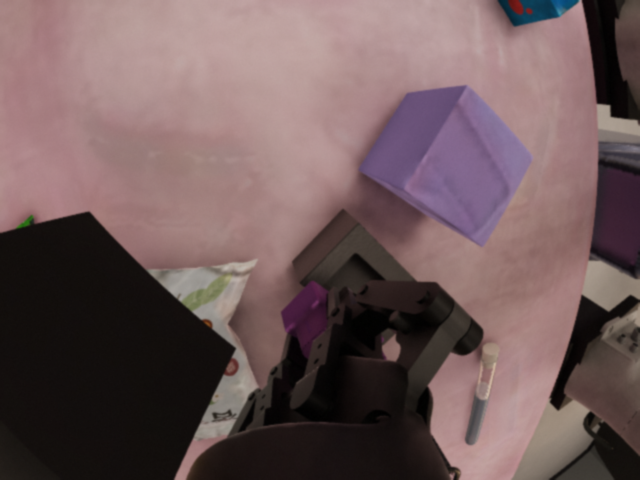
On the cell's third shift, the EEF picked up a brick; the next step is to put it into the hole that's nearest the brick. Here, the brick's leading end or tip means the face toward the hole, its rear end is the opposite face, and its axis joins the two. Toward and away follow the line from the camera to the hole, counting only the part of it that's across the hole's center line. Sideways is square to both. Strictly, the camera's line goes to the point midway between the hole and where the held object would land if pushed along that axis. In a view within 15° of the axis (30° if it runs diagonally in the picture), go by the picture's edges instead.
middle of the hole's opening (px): [369, 296]
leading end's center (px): [330, 319]
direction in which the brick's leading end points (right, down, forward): [-0.24, -0.41, 0.88]
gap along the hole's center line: 6 mm
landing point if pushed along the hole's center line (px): [328, 313]
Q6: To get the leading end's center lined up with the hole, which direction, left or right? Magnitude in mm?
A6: right, 30 mm
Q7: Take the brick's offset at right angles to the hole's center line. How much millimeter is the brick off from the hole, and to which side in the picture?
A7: 30 mm to the left
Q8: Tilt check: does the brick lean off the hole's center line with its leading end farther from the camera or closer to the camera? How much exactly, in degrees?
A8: closer, 5°
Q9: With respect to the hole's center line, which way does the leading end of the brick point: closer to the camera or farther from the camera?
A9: closer
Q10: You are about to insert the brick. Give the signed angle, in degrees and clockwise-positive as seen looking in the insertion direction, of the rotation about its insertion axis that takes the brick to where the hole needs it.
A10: +2°
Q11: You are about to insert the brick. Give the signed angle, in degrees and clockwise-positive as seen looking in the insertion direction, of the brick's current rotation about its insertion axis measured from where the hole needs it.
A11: -2°
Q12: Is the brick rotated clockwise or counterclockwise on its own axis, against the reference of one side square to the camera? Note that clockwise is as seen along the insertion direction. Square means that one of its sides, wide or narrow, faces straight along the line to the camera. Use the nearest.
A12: counterclockwise
